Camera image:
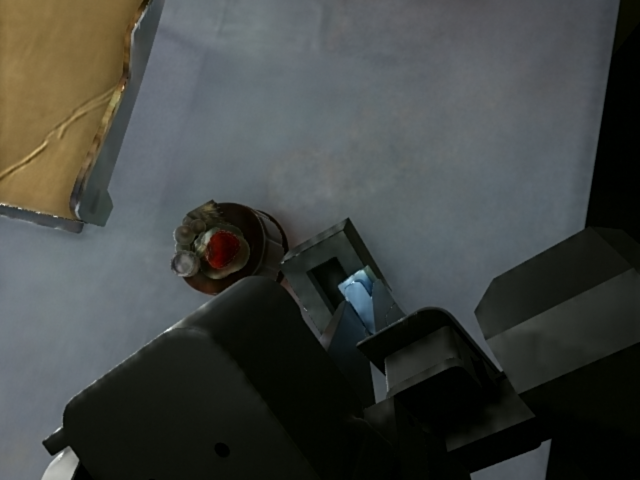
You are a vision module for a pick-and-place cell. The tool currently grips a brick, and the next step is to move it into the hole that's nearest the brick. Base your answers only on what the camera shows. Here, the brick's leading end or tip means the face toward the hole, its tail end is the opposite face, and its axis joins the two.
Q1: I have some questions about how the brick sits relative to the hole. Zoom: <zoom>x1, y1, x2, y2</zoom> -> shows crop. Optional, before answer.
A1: <zoom>260, 170, 490, 400</zoom>
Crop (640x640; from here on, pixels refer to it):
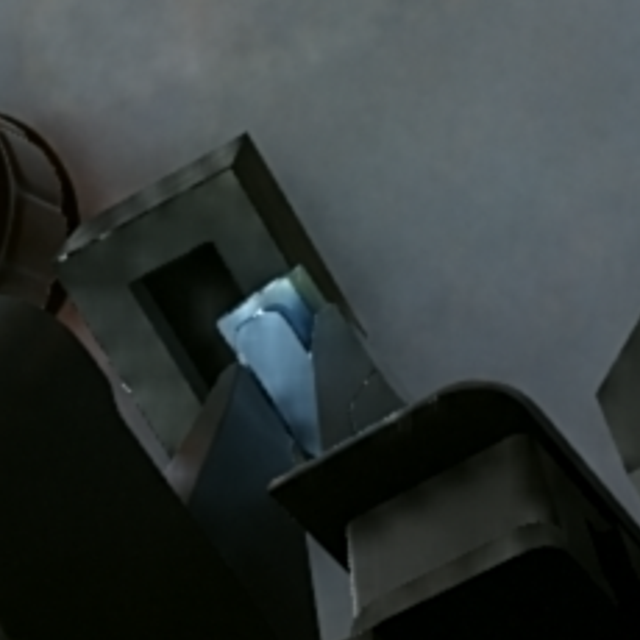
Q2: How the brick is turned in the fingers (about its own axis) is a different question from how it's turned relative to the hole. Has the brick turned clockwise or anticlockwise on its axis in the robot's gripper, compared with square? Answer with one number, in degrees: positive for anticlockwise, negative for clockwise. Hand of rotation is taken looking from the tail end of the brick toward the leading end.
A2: 0
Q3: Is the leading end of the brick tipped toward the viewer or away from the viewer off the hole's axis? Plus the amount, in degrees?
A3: 4° away
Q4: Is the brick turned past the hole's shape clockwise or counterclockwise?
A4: counterclockwise
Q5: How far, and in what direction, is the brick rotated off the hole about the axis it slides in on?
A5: 6 degrees counterclockwise
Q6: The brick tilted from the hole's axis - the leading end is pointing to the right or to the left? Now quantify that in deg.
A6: 12° right
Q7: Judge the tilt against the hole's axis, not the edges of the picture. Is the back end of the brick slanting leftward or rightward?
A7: It slants leftward.
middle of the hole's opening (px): [214, 338]
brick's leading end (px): [314, 360]
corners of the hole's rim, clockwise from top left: [126, 284], [210, 239], [303, 393], [218, 433]
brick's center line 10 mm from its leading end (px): [300, 376]
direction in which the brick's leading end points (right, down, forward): [0.35, -0.15, 0.92]
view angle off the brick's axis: 22°
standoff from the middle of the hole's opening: 4.2 mm
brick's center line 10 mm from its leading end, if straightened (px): [311, 383]
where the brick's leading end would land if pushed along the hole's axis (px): [315, 351]
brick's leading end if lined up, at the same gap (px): [211, 347]
